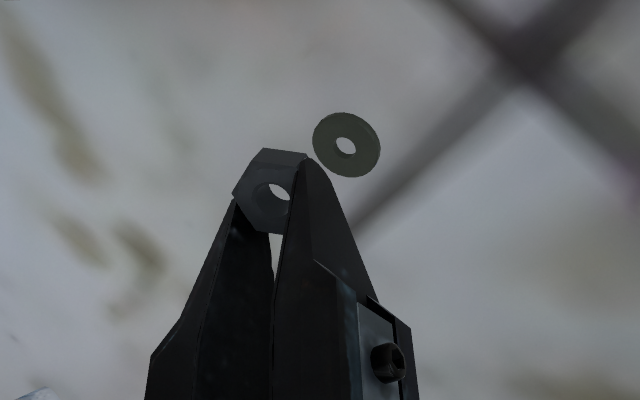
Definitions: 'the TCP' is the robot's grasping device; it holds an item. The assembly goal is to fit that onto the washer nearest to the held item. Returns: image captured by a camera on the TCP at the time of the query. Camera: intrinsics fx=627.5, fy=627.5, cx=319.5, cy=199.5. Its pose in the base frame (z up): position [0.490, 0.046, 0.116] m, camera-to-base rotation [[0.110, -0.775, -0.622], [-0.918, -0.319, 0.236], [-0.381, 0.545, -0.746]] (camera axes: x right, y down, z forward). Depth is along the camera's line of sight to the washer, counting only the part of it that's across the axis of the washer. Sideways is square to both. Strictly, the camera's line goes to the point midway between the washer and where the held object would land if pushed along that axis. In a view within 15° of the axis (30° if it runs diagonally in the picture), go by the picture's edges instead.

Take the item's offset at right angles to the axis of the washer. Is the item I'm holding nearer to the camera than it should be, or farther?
It's nearer than it should be.
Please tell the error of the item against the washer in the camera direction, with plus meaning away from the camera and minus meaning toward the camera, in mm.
-0.9 mm
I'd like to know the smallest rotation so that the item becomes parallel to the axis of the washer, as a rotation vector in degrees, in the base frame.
[-5, -8, 0]
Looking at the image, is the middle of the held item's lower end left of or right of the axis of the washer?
left
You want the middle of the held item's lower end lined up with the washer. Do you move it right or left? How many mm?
right, 5.2 mm
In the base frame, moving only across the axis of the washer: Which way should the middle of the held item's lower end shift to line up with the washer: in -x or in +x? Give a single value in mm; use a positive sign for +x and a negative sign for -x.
-2.9
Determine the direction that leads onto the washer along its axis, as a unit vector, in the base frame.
[0.00, 0.00, -1.00]
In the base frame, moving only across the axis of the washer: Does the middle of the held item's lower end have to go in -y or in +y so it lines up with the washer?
-y
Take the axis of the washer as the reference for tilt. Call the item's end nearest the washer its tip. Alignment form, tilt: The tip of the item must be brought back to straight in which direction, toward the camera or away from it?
The tip must be brought back 10° toward the camera.
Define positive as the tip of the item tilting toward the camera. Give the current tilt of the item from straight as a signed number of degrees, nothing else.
-10
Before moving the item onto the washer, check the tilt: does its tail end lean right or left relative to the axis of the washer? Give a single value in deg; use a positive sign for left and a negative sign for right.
-2
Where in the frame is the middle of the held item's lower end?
(286,183)
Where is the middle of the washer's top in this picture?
(344,148)
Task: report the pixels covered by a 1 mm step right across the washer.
4.5
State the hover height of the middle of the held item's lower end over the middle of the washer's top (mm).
22.0 mm
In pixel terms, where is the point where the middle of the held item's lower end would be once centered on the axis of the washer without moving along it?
(305,201)
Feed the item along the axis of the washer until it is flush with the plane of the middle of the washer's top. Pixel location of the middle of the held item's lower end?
(327,131)
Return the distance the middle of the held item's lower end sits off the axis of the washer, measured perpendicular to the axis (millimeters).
5.3 mm
